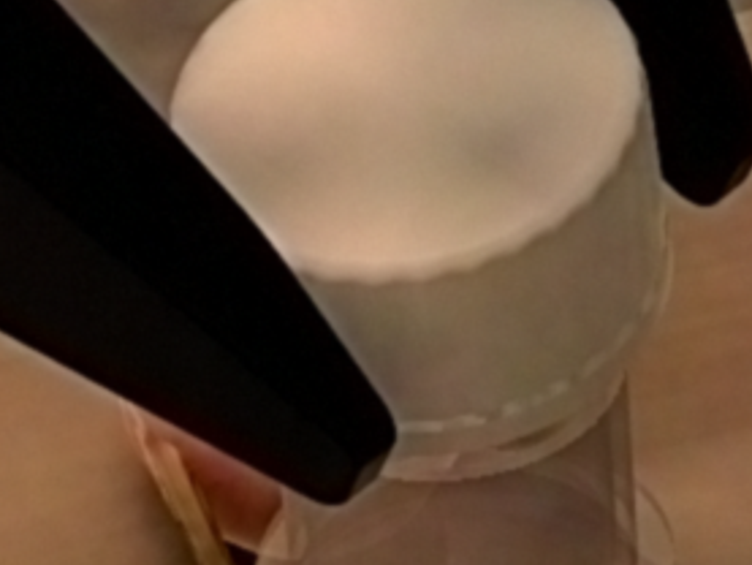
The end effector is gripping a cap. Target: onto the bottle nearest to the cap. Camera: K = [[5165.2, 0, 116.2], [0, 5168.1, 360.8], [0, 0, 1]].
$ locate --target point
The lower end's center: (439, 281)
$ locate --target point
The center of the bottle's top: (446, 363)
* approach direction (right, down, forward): [0.11, 0.77, 0.62]
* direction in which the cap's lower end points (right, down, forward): [0.18, 0.66, 0.73]
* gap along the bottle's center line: 4 mm
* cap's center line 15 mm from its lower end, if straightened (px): (422, 107)
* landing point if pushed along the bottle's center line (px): (443, 330)
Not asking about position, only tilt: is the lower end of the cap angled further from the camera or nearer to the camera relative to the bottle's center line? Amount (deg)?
further, 9 deg
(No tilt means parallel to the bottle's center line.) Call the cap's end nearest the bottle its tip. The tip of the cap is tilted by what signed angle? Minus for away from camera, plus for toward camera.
-9°
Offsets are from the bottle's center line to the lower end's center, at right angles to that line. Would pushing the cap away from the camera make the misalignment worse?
Yes
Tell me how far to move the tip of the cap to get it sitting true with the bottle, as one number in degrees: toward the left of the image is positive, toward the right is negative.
4°
